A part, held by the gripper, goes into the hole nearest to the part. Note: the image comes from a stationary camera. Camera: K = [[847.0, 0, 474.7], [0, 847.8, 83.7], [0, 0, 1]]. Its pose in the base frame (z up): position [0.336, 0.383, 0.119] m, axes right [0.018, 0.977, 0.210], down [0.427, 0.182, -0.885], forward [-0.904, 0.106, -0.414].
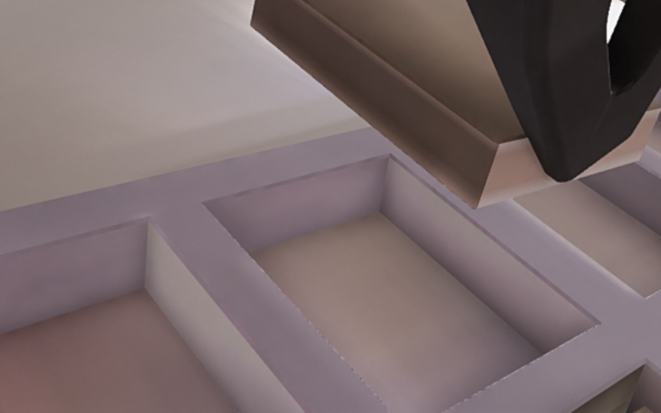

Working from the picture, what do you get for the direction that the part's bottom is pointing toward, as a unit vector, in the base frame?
[0.02, -0.08, -1.00]
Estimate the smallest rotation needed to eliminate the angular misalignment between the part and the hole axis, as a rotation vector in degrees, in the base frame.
[5, 1, 0]
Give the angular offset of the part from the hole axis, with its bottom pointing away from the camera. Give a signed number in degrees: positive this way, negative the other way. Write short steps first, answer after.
Bottom at (441, 93)
10 mm back along its center line: (460, 35)
If it were straight, that would be at (454, 34)
The difference has a component of 0.7 px farther from the camera
At about 2.45 px/mm, that's 0.7 / 2.45 = 0.3 mm
Its top leans asin(0.3 / 10) = 2° that way, so its bottom points closer to the camera
Final answer: -2
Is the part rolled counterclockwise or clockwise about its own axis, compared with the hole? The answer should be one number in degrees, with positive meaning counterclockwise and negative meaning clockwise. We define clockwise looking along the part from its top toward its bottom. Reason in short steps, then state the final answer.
Across its bottom, its midline runs from (342, 21) to (566, 184)
Matched to the hole, that would run from (344, 20) to (564, 184)
So it's rolled about 1° counterclockwise
Final answer: 1
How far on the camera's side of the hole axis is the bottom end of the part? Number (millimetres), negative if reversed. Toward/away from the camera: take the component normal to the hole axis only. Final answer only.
-2.1
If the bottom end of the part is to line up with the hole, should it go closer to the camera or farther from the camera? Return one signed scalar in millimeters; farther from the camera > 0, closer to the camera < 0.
-2.1
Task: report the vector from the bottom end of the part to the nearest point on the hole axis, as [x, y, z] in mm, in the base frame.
[2.1, -1.3, 0.0]
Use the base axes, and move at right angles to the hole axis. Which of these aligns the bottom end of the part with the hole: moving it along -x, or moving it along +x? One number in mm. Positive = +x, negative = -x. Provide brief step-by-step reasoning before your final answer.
Move right ≈ -1.2 mm, along [0.07, 1.00, 0.00]
Move farther from the camera ≈ -2.1 mm, along [-1.00, 0.07, 0.00]
x: -1.2 × 0.07 + -2.1 × -1.0 = 2.0 mm
Final answer: 2.0
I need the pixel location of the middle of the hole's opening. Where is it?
(397, 262)
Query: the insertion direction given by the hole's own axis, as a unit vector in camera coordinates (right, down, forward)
[-0.21, 0.89, 0.41]
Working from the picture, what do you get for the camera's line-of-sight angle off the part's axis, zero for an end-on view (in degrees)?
66
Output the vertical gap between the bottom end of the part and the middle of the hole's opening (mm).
31.5
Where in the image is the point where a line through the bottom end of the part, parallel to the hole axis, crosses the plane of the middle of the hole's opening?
(406, 256)
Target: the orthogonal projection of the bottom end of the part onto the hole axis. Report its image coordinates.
(433, 97)
